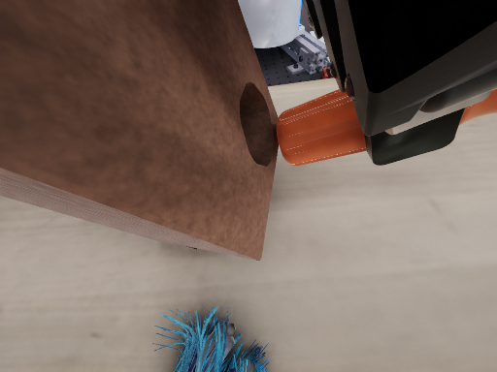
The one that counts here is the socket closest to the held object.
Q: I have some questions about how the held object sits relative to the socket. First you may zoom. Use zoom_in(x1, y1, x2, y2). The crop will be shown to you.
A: zoom_in(190, 0, 380, 190)
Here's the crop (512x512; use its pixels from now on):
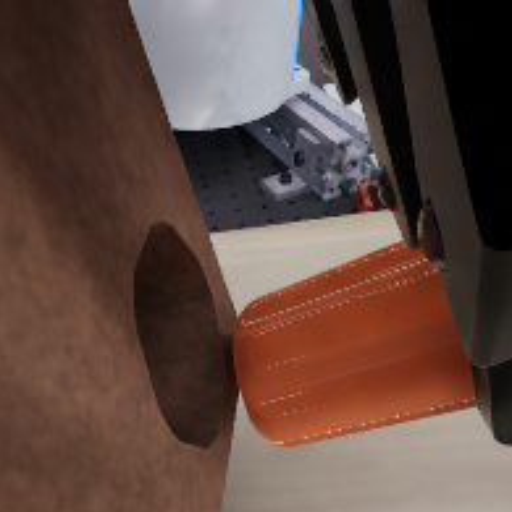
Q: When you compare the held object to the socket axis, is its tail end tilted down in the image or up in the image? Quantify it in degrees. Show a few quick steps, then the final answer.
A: Leading end at (249, 383)
30 mm back along its center line: (423, 331)
If it were straight, that would be at (425, 353)
The difference has a component of 22.3 px up in the image
At about 6.22 px/mm, that's 22.3 / 6.22 = 3.6 mm
Its tail end leans asin(3.6 / 30) = 7° that way, so its leading end points down in the image
So: Up, 7°
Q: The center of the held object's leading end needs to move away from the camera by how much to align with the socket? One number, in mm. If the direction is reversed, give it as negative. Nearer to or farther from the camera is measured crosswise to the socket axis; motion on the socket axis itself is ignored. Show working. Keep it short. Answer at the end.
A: Leading end at (249, 383), socket at (189, 344)
Gap along the axis ≈ 3.9 mm
Pushed straight in, it lands at (230, 387)
Its miss has a component of 33.9 px away from the camera
Scale that way ≈ 1.8 px/mm
Offset = 33.9 / 1.8 = 18.8 mm
So: -18.8
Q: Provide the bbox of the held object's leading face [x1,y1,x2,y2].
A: [227, 321, 267, 443]
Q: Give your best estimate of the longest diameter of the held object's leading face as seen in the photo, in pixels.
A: 127 px
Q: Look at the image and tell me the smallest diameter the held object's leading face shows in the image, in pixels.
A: 28 px
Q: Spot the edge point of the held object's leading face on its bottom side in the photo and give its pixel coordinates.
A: (264, 443)
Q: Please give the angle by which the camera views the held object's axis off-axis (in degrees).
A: 77°
